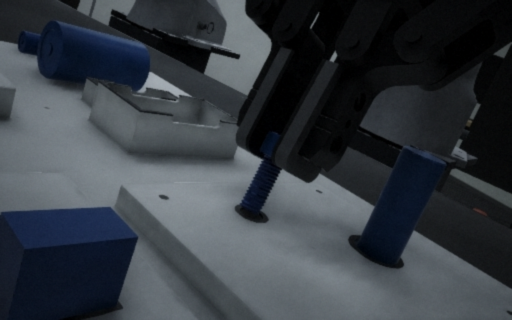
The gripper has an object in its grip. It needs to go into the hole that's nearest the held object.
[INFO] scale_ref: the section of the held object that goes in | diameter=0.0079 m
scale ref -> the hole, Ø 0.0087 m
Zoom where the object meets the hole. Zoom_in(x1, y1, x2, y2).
zoom_in(190, 160, 290, 260)
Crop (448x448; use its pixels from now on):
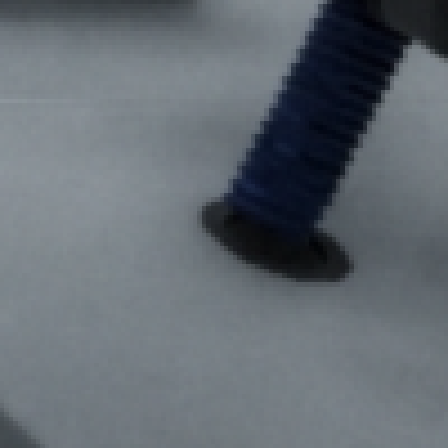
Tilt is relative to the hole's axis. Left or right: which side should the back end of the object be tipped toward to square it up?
Left
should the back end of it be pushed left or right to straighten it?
left
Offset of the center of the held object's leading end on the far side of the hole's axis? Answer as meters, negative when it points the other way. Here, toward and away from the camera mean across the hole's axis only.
-0.001
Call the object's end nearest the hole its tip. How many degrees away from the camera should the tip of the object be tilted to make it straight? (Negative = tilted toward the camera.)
15°
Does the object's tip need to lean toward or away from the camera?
It needs to lean away from the camera.
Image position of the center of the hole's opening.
(276, 239)
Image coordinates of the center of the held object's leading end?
(265, 222)
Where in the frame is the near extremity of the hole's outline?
(268, 259)
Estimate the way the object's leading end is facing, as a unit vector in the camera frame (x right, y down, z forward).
[-0.45, 0.89, 0.02]
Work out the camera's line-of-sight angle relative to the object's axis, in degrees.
83°
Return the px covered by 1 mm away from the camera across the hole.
4.7
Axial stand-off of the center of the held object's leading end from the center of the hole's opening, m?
0.001 m
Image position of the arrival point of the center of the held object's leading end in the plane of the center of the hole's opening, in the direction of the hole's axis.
(259, 239)
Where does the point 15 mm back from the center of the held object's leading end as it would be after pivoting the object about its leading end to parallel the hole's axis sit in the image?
(332, 51)
